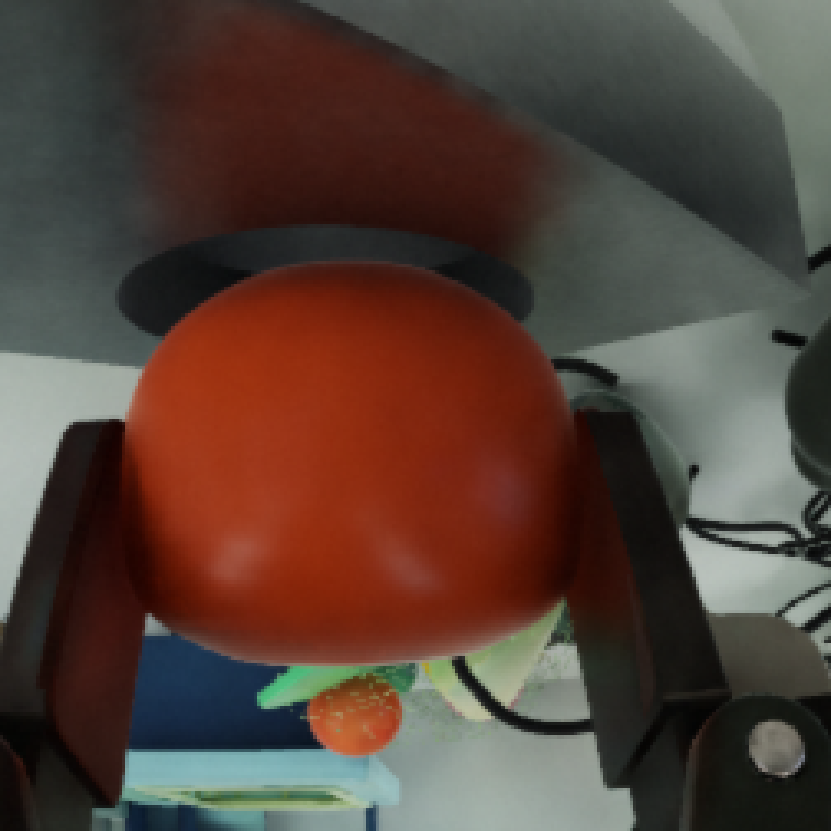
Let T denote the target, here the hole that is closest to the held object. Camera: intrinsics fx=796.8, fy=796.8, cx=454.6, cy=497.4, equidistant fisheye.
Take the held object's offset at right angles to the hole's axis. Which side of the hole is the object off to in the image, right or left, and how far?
Right, 3 mm

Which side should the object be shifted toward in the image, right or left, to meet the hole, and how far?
Left, 3 mm

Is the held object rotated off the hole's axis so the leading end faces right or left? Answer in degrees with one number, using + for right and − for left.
-0.5

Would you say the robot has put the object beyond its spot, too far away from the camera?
No

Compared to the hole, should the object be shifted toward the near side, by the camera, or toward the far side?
Toward the far side, 6 mm.

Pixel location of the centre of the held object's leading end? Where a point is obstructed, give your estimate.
(347, 301)

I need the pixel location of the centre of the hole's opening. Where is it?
(325, 310)

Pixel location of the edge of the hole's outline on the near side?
(324, 224)

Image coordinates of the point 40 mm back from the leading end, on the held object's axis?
(352, 619)

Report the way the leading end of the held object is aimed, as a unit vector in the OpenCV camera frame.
[-0.03, -1.00, 0.07]

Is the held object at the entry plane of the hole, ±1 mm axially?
Yes

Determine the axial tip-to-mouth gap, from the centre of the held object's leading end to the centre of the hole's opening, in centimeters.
0.1 cm

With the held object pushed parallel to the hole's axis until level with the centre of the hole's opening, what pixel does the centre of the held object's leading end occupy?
(347, 296)

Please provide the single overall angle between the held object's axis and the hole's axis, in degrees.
0.8 degrees
